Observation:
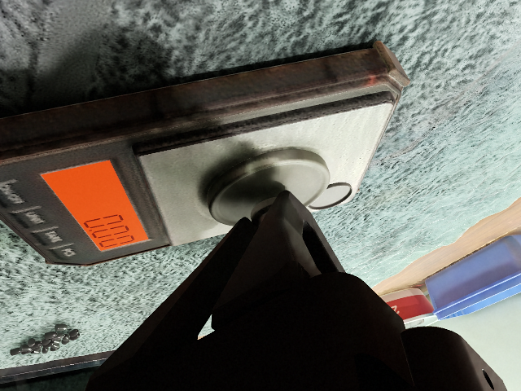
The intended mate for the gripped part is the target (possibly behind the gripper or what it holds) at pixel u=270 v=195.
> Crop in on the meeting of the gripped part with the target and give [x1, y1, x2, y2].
[140, 90, 370, 320]
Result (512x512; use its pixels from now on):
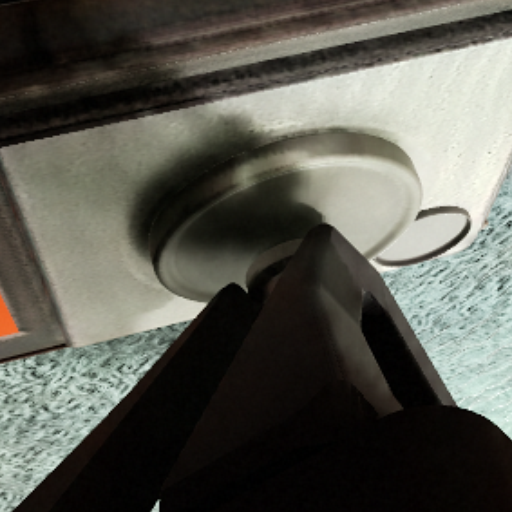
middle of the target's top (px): (290, 235)
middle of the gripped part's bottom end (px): (294, 268)
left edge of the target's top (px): (157, 279)
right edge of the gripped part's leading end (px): (344, 252)
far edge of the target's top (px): (307, 288)
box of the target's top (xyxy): [153, 153, 422, 302]
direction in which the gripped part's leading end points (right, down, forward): [-0.24, -0.78, 0.58]
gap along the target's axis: 4.6 mm

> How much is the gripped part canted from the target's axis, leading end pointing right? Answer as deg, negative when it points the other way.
0.8

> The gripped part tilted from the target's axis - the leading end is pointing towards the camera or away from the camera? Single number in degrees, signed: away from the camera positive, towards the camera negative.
8.2

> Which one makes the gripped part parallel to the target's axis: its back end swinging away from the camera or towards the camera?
away

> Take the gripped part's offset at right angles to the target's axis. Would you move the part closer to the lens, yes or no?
Yes

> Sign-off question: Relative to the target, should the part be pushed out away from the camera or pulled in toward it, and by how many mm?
In toward the camera, 2.6 mm
